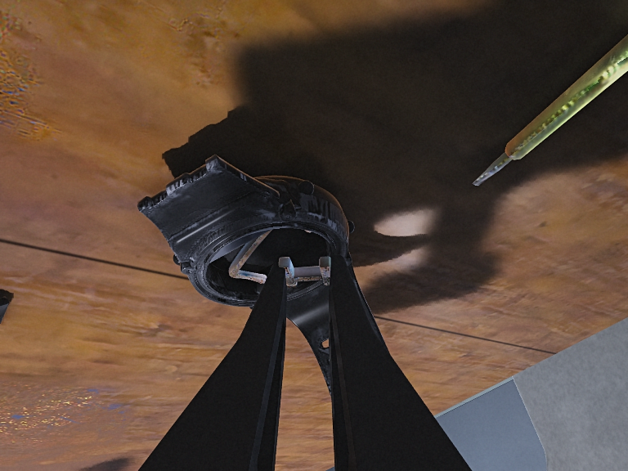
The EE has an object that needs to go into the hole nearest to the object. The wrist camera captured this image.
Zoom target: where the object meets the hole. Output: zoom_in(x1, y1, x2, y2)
zoom_in(180, 160, 480, 460)
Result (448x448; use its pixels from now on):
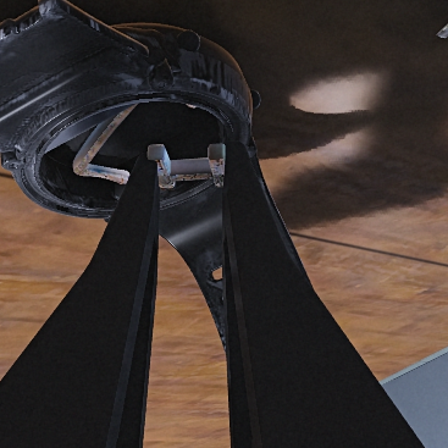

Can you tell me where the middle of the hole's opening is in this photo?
(135, 159)

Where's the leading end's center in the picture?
(191, 157)

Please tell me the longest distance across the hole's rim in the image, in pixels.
192

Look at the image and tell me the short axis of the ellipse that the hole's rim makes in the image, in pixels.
100

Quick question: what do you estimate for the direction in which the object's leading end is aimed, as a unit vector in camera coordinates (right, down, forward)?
[0.01, -0.87, 0.49]

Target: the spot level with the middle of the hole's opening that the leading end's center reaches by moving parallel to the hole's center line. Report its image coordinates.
(187, 144)

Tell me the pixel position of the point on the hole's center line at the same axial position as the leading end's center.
(138, 172)

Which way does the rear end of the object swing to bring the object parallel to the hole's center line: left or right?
right

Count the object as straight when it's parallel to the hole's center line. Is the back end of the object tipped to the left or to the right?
left

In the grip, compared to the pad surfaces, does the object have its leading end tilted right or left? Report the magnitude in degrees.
0°

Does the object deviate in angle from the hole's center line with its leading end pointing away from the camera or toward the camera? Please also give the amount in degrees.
4° toward

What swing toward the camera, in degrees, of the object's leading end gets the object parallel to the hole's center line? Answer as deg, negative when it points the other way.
-4

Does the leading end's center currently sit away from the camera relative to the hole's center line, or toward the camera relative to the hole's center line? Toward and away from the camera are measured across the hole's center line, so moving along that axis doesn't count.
toward

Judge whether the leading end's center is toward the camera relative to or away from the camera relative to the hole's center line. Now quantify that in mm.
0.9 mm toward

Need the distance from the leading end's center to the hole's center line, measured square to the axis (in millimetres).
10.2
